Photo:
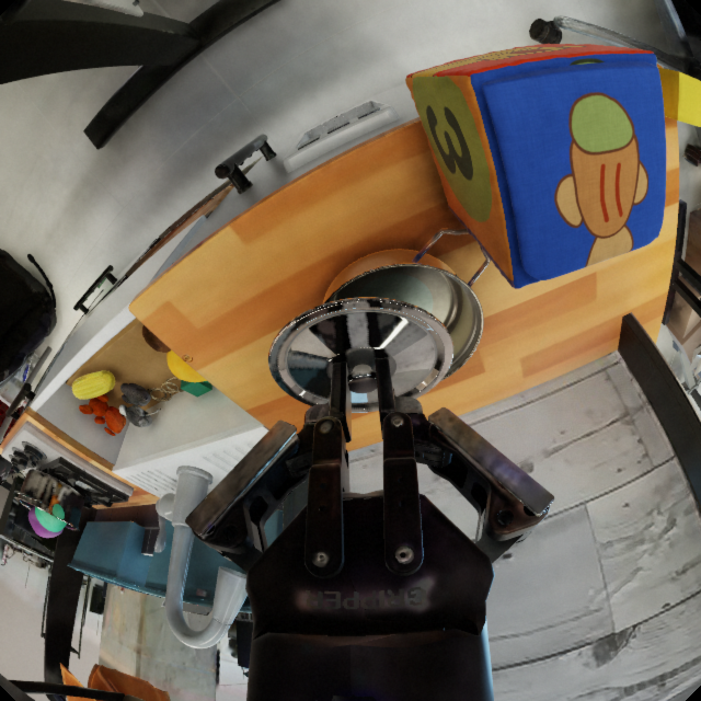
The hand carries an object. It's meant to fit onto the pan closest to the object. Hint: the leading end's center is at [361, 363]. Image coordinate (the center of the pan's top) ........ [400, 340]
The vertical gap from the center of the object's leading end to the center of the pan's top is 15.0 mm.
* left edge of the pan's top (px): [314, 353]
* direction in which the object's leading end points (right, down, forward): [-0.04, -0.78, 0.63]
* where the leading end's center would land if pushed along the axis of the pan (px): [360, 344]
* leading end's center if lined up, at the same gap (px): [404, 359]
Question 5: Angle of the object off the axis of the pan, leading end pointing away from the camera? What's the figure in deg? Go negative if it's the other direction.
-6
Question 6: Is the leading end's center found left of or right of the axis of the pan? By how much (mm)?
left, 23 mm
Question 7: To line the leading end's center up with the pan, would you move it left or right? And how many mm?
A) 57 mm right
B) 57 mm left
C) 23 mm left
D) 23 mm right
D
